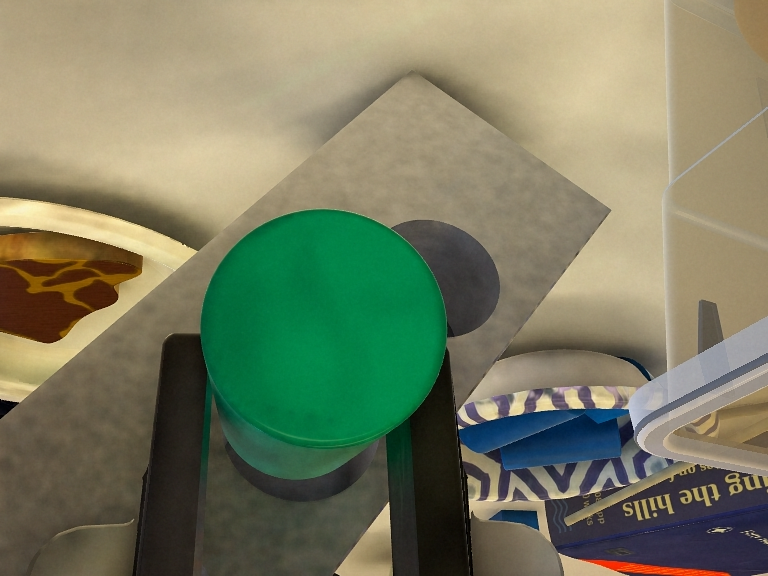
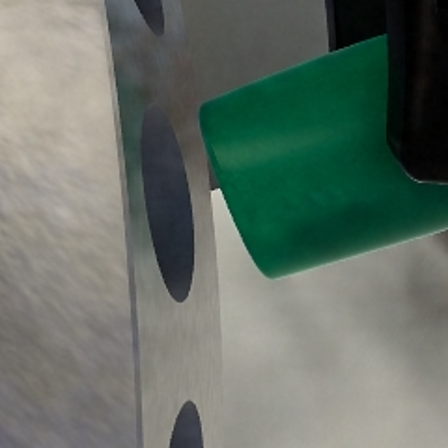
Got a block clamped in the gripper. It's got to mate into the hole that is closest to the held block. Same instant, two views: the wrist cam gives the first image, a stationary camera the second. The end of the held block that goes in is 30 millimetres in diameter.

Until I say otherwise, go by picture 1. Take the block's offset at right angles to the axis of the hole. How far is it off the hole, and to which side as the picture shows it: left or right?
2.3 mm to the left

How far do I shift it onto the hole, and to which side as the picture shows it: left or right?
2.3 mm to the right

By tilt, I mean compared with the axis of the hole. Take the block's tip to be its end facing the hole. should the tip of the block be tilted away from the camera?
no

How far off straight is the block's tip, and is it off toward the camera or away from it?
15°, away from the camera
